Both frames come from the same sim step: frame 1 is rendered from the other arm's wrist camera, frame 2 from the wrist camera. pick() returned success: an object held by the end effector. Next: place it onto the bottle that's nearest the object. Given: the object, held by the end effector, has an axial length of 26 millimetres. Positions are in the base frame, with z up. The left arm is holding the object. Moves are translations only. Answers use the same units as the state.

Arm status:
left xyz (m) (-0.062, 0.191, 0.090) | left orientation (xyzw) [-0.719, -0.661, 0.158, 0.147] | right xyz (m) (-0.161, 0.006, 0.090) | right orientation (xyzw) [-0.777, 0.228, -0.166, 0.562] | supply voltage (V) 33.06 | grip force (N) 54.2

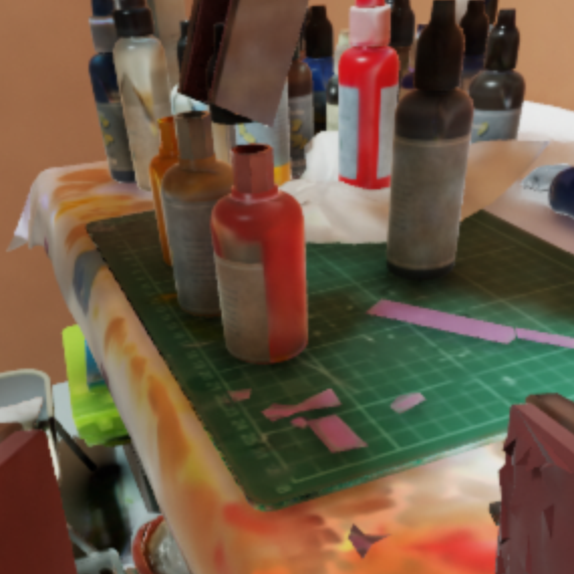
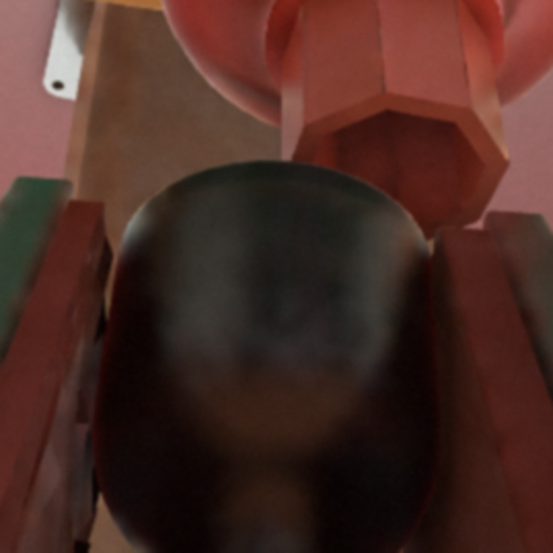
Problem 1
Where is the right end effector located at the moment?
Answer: (-0.161, 0.006, 0.090)
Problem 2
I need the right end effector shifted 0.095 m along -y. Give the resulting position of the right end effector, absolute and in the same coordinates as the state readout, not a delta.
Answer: (-0.161, -0.089, 0.090)
